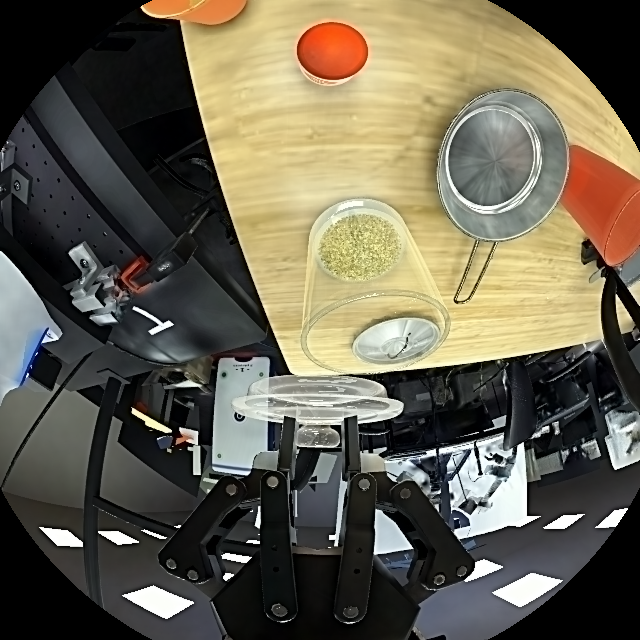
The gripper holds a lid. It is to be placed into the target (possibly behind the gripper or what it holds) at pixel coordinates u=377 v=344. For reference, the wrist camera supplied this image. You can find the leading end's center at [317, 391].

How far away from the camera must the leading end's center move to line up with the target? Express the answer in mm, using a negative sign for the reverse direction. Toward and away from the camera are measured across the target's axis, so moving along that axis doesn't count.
-9
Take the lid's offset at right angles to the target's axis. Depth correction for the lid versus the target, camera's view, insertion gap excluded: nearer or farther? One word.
nearer
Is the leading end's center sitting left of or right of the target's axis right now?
left
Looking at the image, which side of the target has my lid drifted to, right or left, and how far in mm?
Left, 35 mm
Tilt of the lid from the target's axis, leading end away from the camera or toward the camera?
toward
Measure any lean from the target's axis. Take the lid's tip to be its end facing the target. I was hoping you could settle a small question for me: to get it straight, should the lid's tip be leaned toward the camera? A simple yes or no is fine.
No
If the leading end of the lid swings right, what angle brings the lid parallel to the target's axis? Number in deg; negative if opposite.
-2
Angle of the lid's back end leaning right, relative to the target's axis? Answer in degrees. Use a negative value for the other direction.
-2
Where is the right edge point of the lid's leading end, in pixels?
[385, 389]
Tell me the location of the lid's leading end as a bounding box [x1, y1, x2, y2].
[249, 373, 385, 403]
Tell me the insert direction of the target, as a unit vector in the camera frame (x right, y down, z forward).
[-0.01, -0.80, 0.59]
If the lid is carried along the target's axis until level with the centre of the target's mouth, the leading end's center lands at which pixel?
[317, 356]
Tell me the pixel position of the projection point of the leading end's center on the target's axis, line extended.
[382, 381]
